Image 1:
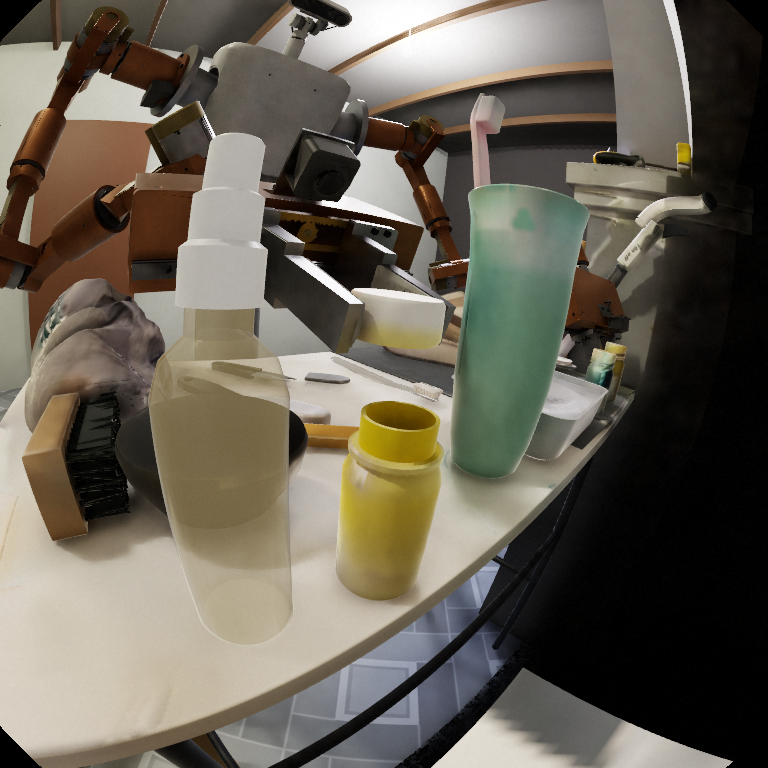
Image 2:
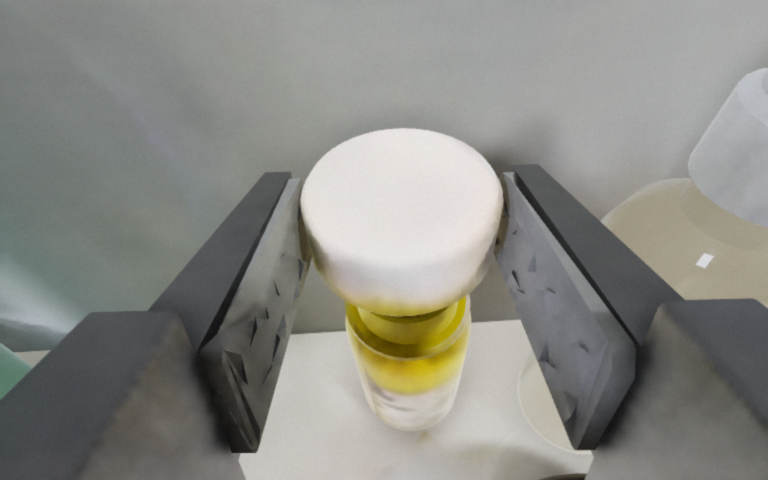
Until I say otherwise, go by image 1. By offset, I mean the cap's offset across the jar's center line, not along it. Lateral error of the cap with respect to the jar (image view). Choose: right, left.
Left
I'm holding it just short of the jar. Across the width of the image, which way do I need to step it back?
To the right.
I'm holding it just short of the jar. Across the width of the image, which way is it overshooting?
To the left.
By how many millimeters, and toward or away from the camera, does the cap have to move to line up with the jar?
7 mm toward the camera.
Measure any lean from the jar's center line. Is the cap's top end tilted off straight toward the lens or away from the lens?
Toward the lens, 2 degrees.
